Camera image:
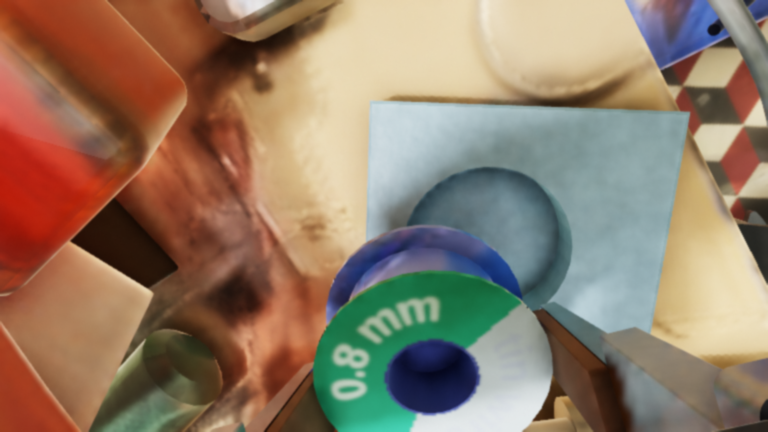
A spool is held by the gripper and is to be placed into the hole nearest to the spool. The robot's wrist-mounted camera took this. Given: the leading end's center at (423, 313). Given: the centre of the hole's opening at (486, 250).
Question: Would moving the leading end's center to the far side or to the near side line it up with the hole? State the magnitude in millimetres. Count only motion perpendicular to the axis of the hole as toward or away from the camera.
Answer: Near side, 5.3 mm
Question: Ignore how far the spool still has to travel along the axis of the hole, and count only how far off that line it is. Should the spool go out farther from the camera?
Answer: No
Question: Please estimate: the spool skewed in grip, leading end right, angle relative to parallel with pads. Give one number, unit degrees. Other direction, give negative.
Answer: 0
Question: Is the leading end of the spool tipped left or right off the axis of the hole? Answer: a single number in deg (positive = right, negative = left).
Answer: -3
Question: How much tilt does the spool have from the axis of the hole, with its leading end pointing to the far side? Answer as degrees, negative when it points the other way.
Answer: -10
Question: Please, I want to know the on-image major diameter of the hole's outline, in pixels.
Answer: 170 px
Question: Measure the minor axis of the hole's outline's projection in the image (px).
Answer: 159 px
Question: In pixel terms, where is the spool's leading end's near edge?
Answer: (404, 226)
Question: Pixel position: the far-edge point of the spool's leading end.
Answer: (439, 389)
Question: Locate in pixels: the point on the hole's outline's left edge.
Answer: (404, 264)
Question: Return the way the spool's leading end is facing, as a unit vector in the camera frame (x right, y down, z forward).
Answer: [0.00, -0.37, 0.93]
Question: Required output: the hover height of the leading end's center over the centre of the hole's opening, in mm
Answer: 33.1 mm
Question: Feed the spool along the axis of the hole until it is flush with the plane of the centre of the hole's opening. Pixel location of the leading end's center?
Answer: (424, 275)
